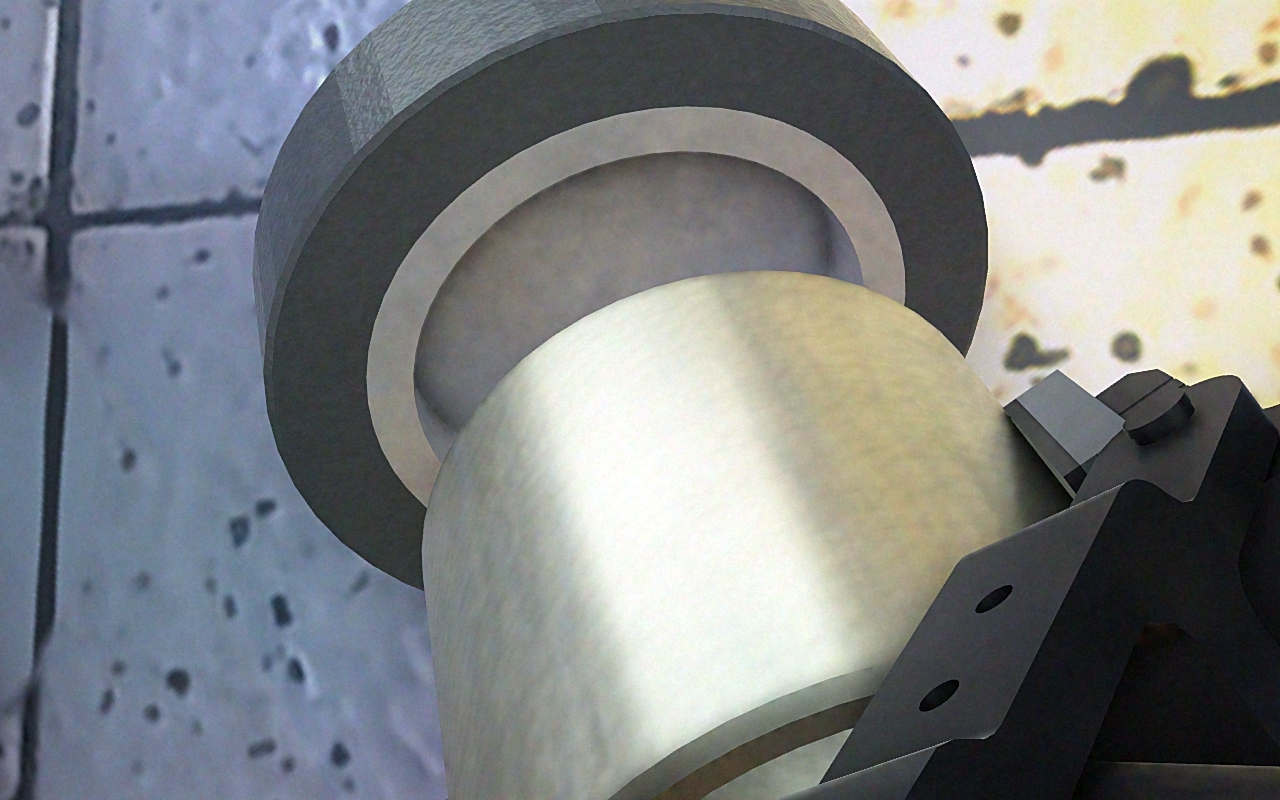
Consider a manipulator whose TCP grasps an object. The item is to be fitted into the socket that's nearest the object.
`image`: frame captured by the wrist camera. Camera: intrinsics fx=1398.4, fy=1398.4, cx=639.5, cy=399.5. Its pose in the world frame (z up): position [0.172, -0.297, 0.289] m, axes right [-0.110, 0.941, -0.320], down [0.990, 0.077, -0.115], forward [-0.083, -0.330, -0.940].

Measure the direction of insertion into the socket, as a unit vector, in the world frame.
[-0.64, -0.54, -0.54]
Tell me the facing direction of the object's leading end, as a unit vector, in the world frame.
[-0.57, -0.50, -0.65]
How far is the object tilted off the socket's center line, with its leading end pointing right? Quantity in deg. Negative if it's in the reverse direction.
1
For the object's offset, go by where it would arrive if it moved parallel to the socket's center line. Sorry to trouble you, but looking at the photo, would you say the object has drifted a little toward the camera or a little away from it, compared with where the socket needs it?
toward
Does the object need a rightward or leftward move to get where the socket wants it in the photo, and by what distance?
Rightward, 0.7 mm
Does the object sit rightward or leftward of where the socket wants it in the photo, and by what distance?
Leftward, 0.7 mm
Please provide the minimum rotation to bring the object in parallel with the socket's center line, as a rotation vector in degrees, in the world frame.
[-5, 7, -1]
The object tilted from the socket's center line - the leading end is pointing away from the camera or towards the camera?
Away
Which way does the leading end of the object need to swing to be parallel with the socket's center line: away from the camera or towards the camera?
Towards
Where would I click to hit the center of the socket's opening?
(646, 358)
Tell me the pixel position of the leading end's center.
(717, 529)
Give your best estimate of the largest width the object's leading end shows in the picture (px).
592 px
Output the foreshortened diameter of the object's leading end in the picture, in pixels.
453 px
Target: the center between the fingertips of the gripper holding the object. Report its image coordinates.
(795, 663)
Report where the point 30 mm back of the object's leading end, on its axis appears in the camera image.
(791, 710)
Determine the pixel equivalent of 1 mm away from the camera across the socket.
5.0
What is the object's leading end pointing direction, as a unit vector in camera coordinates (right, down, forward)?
[-0.20, -0.53, 0.83]
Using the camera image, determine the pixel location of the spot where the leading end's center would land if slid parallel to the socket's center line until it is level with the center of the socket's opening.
(613, 296)
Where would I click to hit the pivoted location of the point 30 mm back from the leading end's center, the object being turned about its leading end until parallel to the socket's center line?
(808, 731)
